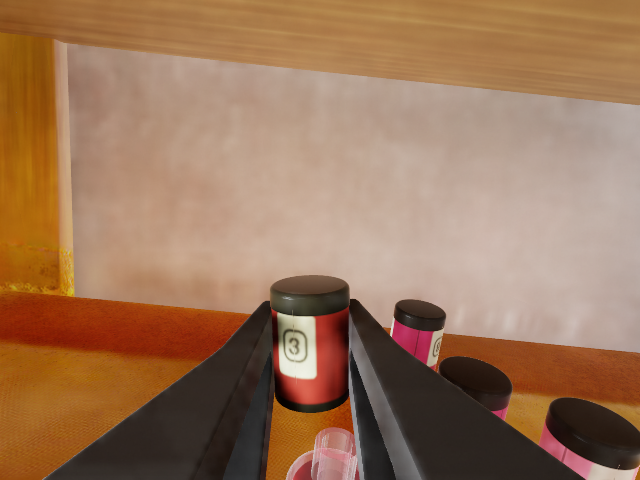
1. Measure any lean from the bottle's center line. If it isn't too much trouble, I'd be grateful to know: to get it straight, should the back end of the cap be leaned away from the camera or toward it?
Toward
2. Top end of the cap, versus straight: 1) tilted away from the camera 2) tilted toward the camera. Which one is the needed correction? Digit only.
2
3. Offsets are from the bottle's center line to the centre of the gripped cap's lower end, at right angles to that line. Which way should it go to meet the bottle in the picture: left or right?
Right
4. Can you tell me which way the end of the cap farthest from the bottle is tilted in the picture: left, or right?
Left
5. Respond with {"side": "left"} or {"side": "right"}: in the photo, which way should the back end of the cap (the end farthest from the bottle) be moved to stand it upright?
{"side": "right"}
